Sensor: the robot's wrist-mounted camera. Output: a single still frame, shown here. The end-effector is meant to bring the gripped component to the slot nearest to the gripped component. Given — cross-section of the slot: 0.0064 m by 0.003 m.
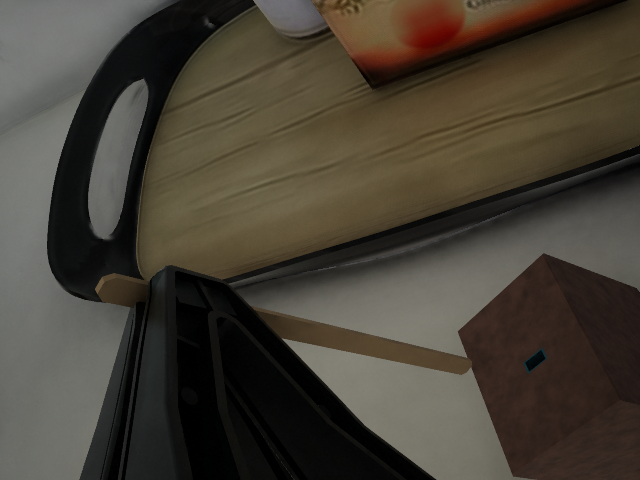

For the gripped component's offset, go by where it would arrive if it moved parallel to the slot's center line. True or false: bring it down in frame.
False

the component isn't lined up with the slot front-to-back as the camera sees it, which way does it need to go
forward, toward the camera

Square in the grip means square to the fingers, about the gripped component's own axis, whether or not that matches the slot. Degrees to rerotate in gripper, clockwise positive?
+12°

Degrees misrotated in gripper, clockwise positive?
-12°

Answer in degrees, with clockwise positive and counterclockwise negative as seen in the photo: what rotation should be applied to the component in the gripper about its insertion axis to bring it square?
+12°

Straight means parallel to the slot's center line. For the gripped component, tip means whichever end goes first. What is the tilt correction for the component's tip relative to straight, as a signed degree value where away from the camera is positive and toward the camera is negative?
-16°

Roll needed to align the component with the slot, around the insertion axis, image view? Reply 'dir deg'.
cw 18

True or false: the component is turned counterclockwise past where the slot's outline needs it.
True
